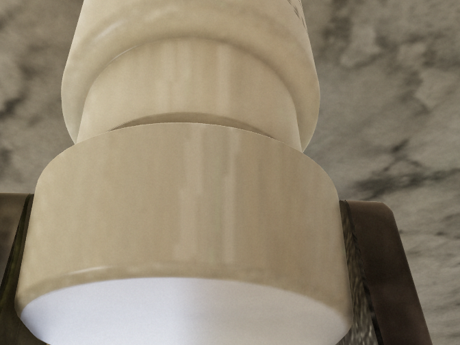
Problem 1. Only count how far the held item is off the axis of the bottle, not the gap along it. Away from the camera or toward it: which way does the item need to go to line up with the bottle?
away

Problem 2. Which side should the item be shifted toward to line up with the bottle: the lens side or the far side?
the far side

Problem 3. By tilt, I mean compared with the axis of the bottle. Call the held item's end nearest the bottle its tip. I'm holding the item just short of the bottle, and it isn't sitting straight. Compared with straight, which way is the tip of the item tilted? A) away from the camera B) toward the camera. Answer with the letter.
B

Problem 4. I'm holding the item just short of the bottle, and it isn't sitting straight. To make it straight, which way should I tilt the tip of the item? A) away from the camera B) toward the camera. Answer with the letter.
A

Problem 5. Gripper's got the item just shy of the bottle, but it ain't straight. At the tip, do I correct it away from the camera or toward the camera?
Away
